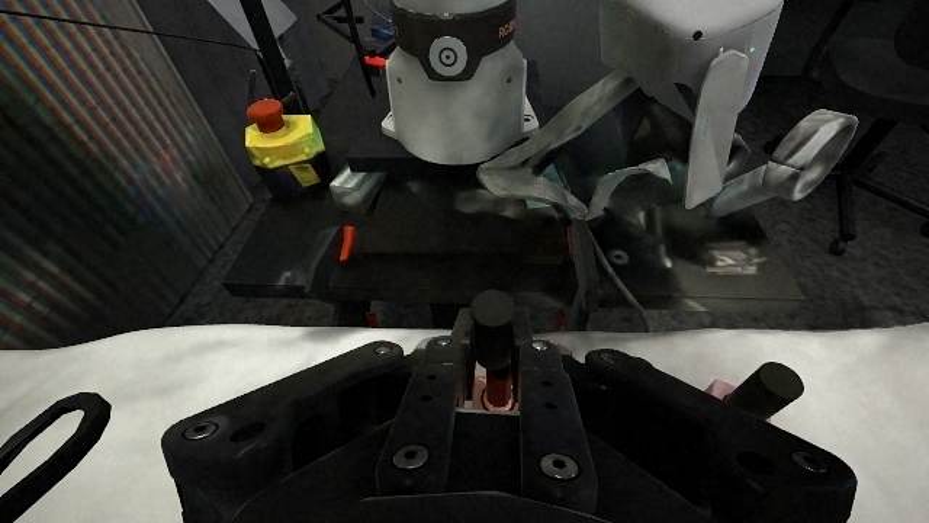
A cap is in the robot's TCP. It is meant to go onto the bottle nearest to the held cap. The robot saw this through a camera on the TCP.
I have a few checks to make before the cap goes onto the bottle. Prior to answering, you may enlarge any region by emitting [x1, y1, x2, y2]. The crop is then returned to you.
[450, 250, 600, 400]
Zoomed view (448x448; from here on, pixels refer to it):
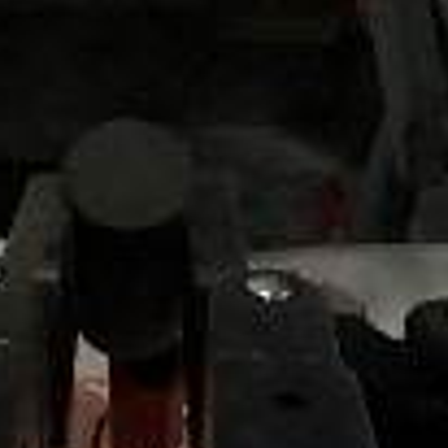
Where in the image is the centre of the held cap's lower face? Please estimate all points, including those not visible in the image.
(129, 307)
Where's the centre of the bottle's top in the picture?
(148, 361)
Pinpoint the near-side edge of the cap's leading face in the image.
(127, 360)
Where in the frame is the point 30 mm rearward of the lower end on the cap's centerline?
(128, 192)
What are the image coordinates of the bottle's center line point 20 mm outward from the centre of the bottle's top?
(151, 297)
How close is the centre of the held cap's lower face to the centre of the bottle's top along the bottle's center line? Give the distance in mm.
13.0 mm
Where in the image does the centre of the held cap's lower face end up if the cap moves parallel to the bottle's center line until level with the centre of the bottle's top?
(128, 348)
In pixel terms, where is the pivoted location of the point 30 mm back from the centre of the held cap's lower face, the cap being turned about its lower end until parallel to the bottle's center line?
(130, 192)
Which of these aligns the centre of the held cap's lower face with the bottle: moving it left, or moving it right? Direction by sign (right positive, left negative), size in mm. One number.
3.1
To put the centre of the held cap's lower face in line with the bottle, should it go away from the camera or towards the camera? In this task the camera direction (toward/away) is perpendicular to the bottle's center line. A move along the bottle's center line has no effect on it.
Towards
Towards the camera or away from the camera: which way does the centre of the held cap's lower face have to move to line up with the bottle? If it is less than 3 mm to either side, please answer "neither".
neither
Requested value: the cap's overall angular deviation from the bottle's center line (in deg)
0°
